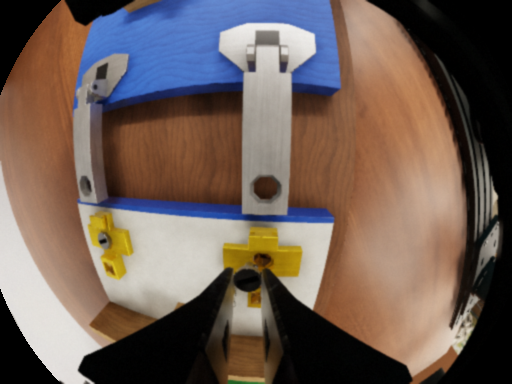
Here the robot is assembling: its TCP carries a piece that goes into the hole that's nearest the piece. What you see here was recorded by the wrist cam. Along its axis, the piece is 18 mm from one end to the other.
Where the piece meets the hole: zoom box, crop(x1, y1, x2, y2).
crop(190, 210, 290, 310)
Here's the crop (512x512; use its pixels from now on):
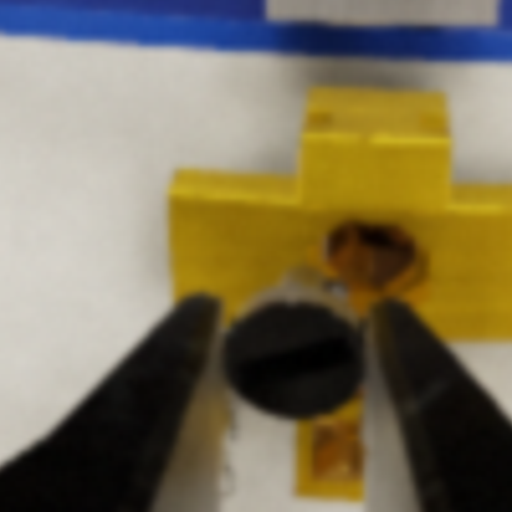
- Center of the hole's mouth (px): (368,275)
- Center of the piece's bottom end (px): (305,283)
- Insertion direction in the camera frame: [0.05, -0.22, 0.97]
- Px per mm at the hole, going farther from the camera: 6.7
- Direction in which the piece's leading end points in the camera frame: [0.03, -0.08, 1.00]
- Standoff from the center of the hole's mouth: 3 mm
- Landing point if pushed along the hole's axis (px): (307,266)
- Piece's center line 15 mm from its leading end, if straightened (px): (293,364)
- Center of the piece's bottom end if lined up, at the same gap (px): (367,292)
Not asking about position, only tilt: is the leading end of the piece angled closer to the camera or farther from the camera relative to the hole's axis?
Farther
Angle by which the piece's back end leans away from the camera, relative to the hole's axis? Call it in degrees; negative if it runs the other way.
-9
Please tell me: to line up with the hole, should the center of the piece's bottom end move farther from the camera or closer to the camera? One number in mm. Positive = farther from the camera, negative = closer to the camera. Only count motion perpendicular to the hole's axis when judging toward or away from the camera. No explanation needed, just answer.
+1
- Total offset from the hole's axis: 7 mm
